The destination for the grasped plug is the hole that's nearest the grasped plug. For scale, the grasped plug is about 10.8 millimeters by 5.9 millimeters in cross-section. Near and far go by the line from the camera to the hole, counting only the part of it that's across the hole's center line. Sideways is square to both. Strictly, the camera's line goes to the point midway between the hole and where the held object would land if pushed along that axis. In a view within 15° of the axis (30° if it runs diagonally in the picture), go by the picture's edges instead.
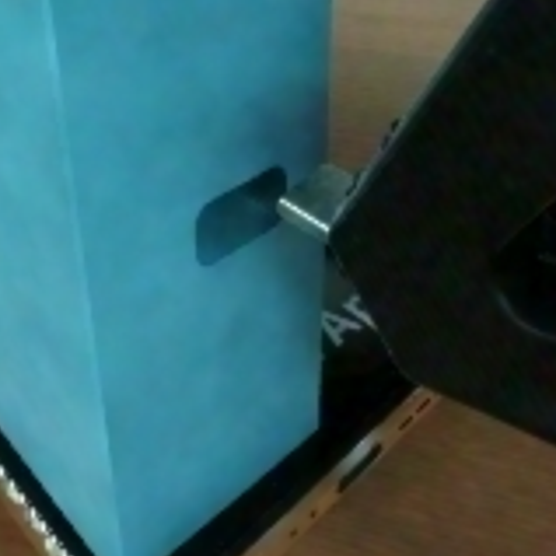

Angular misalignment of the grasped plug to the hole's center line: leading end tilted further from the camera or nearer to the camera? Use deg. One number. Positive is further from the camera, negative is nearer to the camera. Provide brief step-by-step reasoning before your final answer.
Leading end at [302, 187]
10 mm back along its center line: [394, 240]
If it were straight, that would be at [389, 234]
The difference has a component of 9.1 px further from the camera
At about 5.56 px/mm, that's 9.1 / 5.56 = 1.6 mm
Its back end leans asin(1.6 / 10) = 9° that way, so its leading end points nearer to the camera
Answer: -9
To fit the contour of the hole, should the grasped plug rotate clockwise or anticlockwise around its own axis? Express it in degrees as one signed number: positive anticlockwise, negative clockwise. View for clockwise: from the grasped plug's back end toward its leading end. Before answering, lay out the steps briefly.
Across its leading end, its midline runs from [301, 197] to [303, 176]
Matched to the hole, that would run from [301, 197] to [304, 176]
So it's rolled about 1° anticlockwise
Answer: -1
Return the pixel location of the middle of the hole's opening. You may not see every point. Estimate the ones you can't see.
[242, 215]
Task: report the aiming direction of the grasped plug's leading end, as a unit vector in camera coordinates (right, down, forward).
[-0.73, -0.38, 0.56]
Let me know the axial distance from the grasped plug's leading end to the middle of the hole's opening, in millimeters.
5.9 mm
